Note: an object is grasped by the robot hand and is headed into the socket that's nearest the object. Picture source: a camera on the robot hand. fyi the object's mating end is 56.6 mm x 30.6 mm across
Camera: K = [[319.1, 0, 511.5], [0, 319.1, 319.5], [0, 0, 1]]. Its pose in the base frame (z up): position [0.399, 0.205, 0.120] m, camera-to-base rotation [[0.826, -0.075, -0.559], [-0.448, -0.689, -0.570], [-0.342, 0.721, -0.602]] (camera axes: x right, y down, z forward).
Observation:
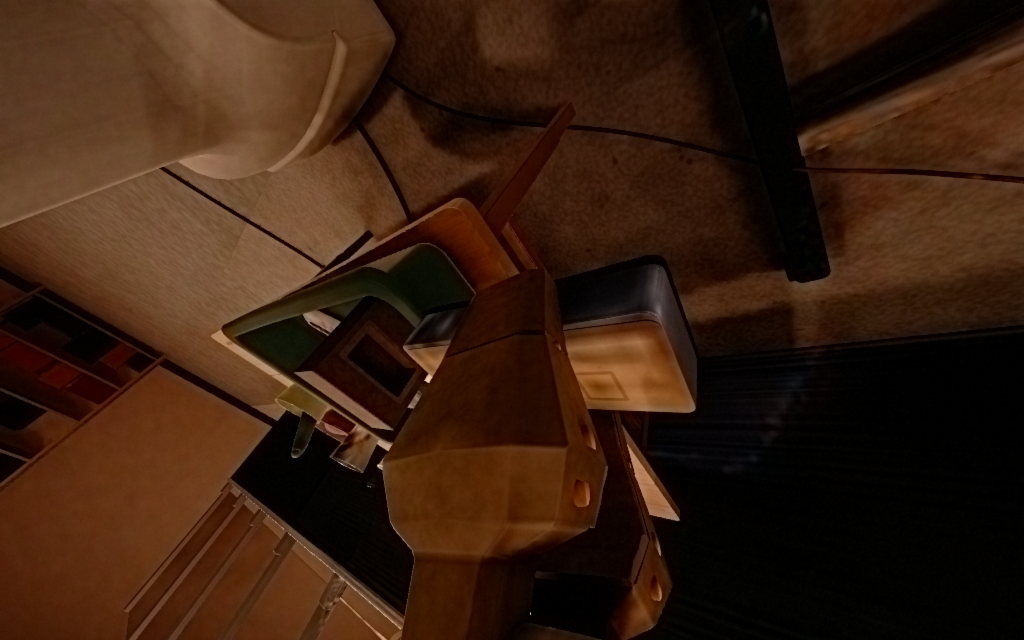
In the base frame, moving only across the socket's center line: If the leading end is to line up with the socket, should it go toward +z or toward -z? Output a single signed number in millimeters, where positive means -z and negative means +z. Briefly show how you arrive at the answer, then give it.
Move toward the bottom of the picture ≈ -0.3 mm, along [0.05, -0.67, 0.74]
Move further from the camera ≈ 24.7 mm, along [0.06, -0.74, -0.67]
z: -0.3 × 0.74 + 24.7 × -0.67 = -16.8 mm
Answer: 16.8

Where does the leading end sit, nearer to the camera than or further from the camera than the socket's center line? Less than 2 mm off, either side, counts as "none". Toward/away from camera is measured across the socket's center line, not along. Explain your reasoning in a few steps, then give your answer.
Leading end at (444, 358), socket at (385, 362)
Gap along the axis ≈ 108.3 mm
Pushed straight in, it lands at (357, 365)
Its miss has a component of 28.1 px nearer to the camera
Scale that way ≈ 1.14 px/mm
Offset = 28.1 / 1.14 = 24.6 mm
Answer: Nearer

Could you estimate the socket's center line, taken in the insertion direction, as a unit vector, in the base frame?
[-1.00, -0.08, 0.00]

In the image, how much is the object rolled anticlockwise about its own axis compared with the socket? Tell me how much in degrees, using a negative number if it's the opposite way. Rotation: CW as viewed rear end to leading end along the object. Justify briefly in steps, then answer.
Across its leading end, its midline runs from (432, 378) to (456, 339)
Matched to the socket, that would run from (432, 378) to (456, 339)
So it's rolled about 0°
Answer: 0

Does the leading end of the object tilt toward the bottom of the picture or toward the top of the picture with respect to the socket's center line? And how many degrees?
0°

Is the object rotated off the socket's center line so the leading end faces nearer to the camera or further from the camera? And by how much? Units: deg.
Further, 1°
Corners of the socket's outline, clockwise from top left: (372, 326), (417, 368), (397, 397), (346, 356)
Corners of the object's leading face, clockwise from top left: (428, 309), (480, 365), (460, 404), (399, 348)
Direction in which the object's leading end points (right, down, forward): [-0.77, 0.13, 0.62]
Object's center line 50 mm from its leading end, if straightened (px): (508, 352)
